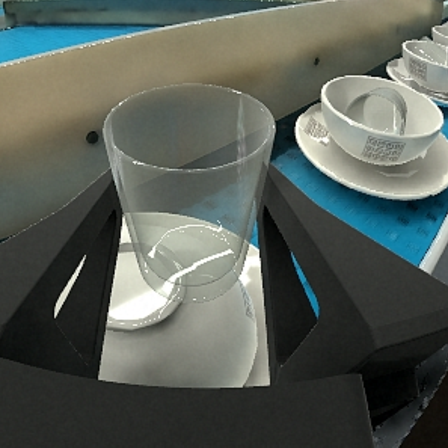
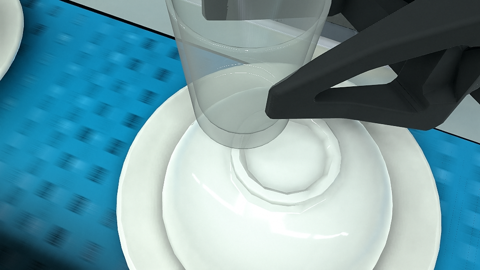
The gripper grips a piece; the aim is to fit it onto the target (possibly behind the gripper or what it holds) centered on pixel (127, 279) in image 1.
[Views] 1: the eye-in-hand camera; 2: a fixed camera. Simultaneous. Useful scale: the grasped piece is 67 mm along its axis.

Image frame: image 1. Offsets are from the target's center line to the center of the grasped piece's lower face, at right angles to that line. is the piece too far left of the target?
no
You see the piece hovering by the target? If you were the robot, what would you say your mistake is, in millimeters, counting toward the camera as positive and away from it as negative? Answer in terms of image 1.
-3.4 mm
